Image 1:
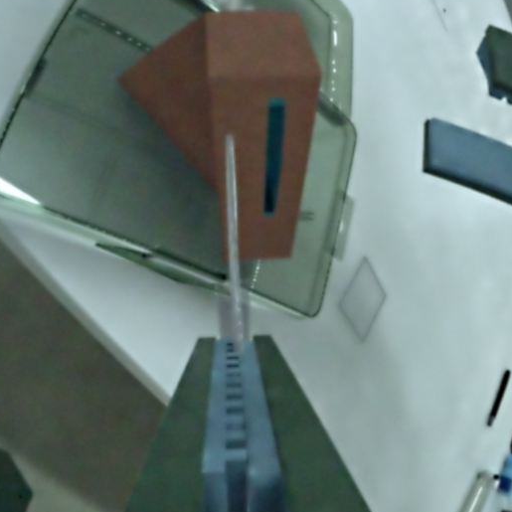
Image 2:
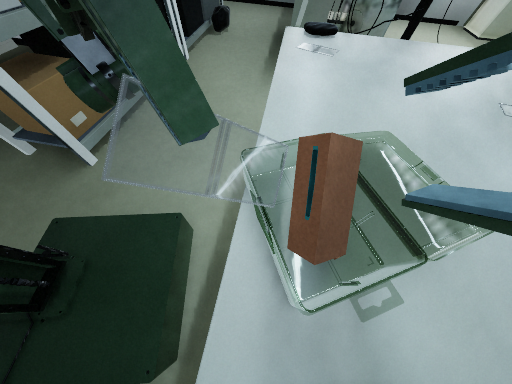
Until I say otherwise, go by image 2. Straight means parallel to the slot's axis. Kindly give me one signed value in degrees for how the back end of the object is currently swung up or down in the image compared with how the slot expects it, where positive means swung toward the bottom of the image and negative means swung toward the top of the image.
-10°

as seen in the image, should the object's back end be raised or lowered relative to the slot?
it should be lowered.

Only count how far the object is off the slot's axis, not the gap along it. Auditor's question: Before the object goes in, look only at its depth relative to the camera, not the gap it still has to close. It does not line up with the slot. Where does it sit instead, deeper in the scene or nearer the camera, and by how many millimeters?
Deeper in the scene, 14 mm

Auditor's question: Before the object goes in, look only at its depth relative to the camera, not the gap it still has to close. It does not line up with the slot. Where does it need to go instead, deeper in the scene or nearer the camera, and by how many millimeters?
Nearer the camera, 14 mm

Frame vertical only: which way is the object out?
Toward the top
